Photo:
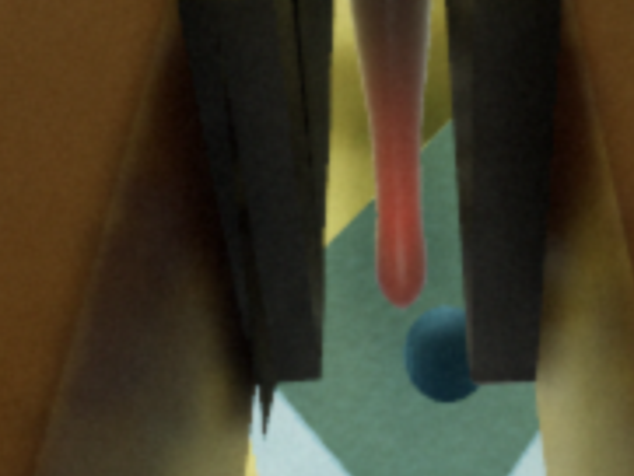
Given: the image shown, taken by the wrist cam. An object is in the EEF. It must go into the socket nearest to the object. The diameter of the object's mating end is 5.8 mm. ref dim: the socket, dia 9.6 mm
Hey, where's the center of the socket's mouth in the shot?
(446,352)
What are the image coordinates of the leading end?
(403,306)
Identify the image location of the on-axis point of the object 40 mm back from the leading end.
(392,69)
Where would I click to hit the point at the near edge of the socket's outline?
(448,403)
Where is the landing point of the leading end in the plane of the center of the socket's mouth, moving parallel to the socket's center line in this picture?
(403,317)
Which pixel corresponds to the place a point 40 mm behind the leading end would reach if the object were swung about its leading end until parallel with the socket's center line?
(393,63)
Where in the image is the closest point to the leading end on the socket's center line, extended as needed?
(446,341)
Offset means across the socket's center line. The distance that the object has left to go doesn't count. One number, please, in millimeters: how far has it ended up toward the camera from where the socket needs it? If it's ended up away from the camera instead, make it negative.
-4 mm
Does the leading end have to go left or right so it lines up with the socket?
Right
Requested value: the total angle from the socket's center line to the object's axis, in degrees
1°
